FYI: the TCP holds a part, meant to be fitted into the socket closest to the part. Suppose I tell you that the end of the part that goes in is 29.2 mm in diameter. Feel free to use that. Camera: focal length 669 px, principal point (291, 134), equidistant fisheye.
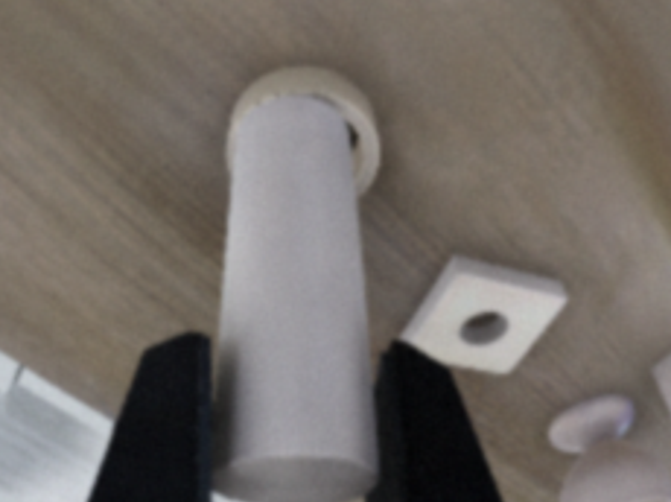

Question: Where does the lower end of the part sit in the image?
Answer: (292, 140)
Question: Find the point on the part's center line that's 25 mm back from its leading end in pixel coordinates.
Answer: (293, 211)
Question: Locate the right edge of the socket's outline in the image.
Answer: (364, 160)
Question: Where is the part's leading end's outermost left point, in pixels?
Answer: (236, 140)
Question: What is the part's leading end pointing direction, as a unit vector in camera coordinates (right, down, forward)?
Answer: [-0.01, -0.65, 0.76]
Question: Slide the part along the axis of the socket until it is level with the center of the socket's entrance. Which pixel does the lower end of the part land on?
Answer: (293, 135)
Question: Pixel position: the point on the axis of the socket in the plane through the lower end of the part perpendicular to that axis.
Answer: (303, 165)
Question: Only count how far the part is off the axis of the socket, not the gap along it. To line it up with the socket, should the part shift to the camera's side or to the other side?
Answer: the other side
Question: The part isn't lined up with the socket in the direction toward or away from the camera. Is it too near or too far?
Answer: Too near
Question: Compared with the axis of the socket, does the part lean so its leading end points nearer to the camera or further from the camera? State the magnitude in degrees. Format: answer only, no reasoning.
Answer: 9° nearer
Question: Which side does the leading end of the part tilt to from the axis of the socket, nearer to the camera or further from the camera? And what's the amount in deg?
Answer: 9° nearer
